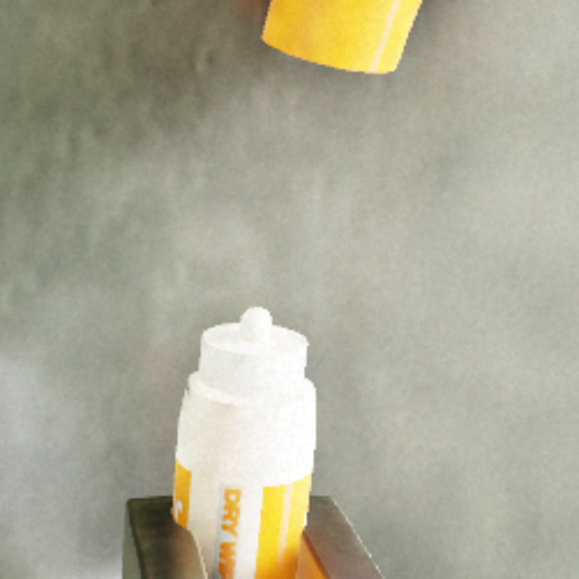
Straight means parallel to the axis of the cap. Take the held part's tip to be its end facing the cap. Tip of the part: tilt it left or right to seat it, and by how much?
Right by 11°

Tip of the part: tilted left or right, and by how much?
Left by 11°

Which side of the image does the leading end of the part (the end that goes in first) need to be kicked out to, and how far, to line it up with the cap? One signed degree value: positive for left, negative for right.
-11°

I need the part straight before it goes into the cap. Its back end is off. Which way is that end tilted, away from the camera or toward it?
Toward the camera.

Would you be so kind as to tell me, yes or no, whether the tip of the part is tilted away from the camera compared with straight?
Yes

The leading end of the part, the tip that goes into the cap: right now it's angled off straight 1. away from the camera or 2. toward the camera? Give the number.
1

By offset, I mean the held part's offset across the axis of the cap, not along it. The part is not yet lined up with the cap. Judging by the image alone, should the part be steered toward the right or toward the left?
Toward the left

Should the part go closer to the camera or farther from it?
Farther
